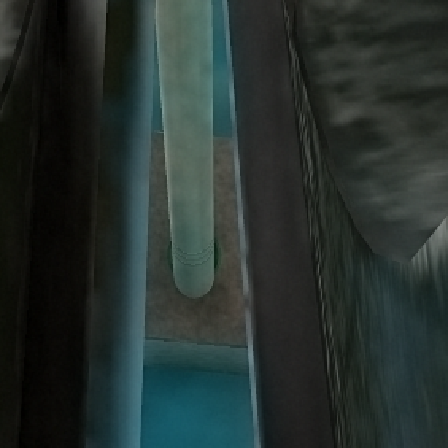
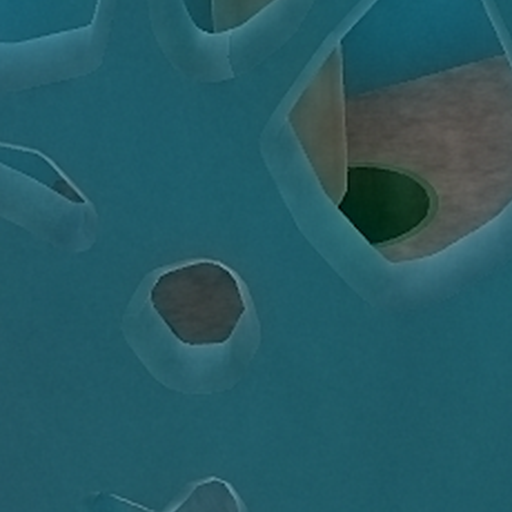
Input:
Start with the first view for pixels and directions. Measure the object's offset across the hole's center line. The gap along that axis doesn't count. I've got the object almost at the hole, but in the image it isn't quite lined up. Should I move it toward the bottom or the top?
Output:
top

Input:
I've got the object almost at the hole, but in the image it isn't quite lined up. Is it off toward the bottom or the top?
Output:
bottom

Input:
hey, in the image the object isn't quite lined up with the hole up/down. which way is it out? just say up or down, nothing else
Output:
down
